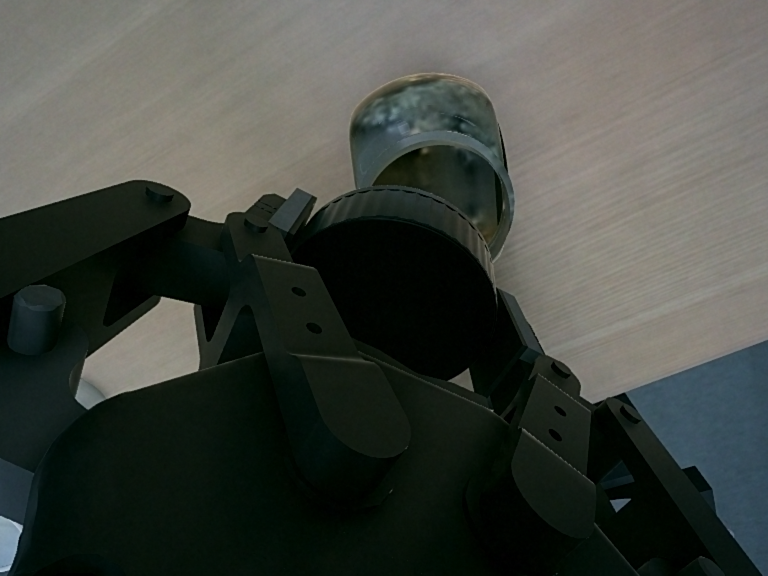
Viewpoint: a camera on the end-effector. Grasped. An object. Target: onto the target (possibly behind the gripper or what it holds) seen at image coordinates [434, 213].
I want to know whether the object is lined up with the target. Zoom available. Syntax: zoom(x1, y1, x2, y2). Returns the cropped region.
zoom(110, 0, 570, 460)
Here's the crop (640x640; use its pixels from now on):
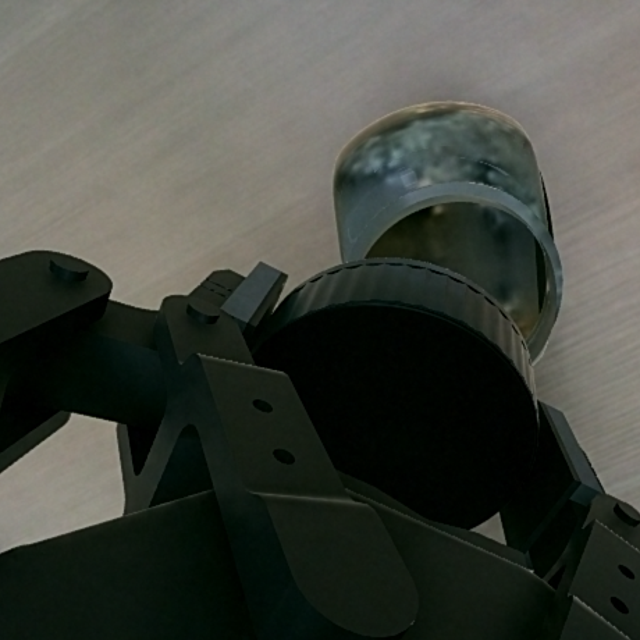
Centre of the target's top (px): [451, 297]
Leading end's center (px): [391, 388]
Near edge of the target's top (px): [438, 182]
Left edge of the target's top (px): [343, 314]
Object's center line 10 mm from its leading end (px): [387, 413]
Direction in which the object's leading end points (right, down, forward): [0.10, -0.57, 0.82]
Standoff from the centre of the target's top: 41 mm
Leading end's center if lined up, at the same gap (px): [468, 355]
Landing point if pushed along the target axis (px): [390, 324]

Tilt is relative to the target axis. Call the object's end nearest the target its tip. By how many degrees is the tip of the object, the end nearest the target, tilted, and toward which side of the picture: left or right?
6.7° to the right

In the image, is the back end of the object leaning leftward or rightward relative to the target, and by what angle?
Leftward, 6.7°

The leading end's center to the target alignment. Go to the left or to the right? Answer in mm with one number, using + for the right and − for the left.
18

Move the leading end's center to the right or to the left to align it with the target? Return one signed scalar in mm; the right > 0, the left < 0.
18

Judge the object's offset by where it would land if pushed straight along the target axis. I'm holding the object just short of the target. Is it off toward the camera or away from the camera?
It's off away from the camera.

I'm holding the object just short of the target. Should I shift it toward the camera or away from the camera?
I should shift it toward the camera.
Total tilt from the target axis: 8.8°
